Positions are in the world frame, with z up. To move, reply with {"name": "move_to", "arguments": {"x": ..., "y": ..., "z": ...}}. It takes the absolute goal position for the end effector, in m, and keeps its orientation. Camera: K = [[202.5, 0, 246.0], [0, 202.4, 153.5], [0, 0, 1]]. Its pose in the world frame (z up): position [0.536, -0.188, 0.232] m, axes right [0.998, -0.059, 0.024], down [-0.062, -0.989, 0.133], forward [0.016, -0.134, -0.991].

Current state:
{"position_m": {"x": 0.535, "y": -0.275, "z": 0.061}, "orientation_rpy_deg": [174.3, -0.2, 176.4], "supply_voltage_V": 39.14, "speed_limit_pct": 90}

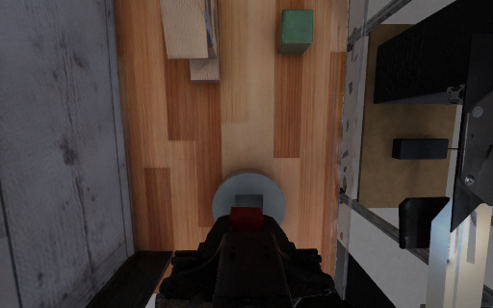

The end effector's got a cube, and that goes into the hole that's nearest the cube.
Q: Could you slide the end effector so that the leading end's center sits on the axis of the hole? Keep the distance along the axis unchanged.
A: {"name": "move_to", "arguments": {"x": 0.539, "y": -0.273, "z": 0.061}}
